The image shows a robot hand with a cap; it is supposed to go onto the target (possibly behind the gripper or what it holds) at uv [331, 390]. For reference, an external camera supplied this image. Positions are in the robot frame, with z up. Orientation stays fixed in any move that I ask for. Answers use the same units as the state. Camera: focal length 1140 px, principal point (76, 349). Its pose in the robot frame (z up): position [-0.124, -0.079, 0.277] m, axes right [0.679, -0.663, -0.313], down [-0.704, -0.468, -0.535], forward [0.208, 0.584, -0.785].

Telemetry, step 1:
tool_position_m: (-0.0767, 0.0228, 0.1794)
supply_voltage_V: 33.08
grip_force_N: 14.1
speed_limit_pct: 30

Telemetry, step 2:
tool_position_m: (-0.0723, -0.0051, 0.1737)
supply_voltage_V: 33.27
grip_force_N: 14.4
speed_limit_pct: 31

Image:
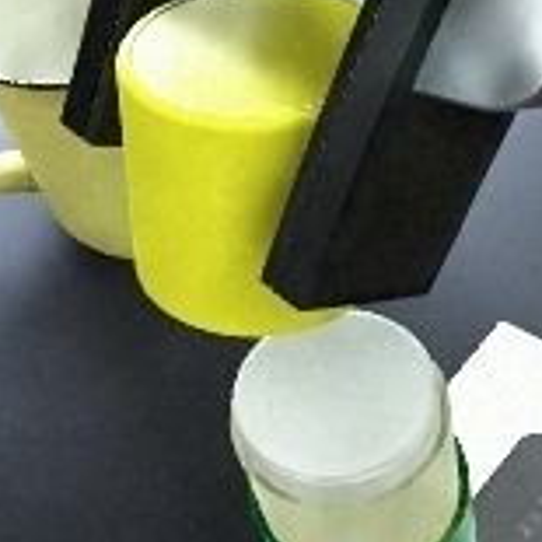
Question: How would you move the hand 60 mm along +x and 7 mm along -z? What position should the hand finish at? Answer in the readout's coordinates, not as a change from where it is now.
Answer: (-0.0123, -0.0051, 0.1667)
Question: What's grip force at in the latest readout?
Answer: 14.4 N
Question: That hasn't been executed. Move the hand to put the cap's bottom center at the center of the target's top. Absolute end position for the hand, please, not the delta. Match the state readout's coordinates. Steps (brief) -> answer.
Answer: Now at (-0.0723, -0.0051, 0.1737)
Move by (-0.0069, -0.0156, -0.0090)
x: -0.0723 - 0.0069 = -0.0792
y: -0.0051 - 0.0156 = -0.0207
z: 0.1737 - 0.0090 = 0.1647
Final answer: (-0.0792, -0.0207, 0.1647)
